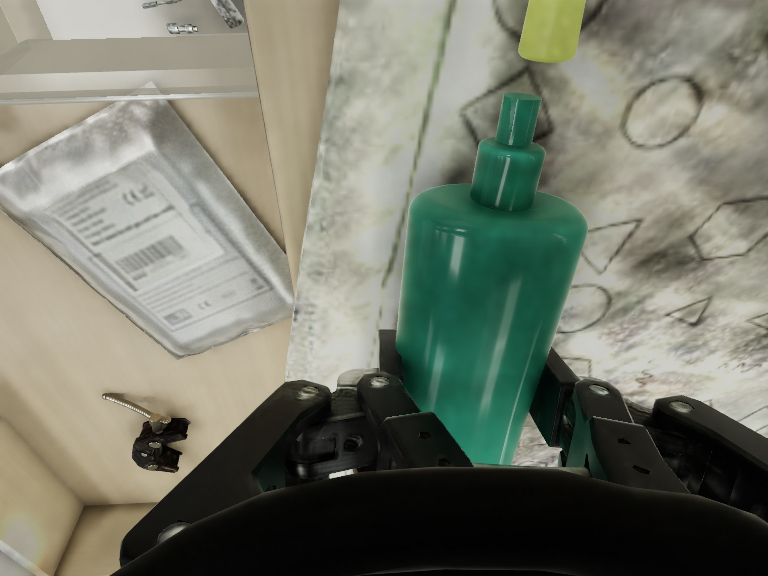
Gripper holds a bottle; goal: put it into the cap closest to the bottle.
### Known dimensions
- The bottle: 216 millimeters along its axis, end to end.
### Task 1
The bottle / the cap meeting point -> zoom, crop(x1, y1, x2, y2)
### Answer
crop(420, 10, 630, 220)
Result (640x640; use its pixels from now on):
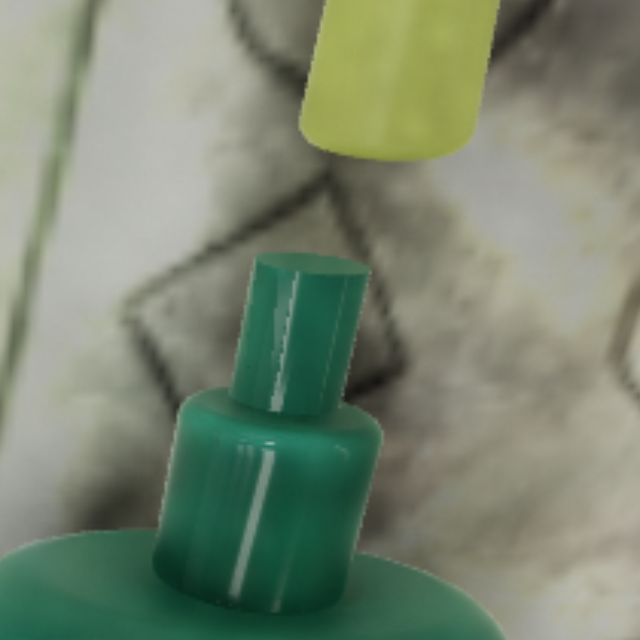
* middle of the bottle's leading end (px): (312,263)
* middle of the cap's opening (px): (382,140)
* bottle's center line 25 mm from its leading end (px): (247,577)
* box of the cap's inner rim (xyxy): [312, 121, 454, 159]
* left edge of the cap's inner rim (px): (311,134)
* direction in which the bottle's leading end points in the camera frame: [0.06, -0.84, -0.54]
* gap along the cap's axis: 9 mm
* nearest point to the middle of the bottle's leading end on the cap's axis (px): (356,267)
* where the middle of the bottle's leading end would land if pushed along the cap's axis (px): (336,136)
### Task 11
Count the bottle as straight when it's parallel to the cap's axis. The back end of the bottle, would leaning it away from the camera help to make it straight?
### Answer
Yes
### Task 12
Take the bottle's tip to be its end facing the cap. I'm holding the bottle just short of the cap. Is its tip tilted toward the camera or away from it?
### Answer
Away from the camera.
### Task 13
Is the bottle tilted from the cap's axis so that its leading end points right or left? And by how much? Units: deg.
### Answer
right, 0.9°
